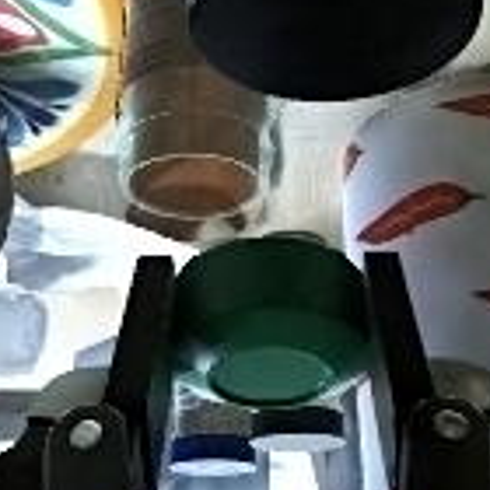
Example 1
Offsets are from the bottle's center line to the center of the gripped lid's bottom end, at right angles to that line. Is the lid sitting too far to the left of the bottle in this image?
No
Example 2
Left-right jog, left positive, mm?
16.4 mm
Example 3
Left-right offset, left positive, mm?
-16.4 mm
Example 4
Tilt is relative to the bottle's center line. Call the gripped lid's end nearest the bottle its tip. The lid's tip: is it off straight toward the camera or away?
Away, by 12°.
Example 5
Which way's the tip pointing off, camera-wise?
Away from the camera.
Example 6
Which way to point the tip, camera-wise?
Toward the camera.
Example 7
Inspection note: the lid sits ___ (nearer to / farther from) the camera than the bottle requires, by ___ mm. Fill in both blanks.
Nearer to, 6.5 mm
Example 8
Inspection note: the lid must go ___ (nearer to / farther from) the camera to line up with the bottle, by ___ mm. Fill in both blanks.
Farther from, 6.5 mm
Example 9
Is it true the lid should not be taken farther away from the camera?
No
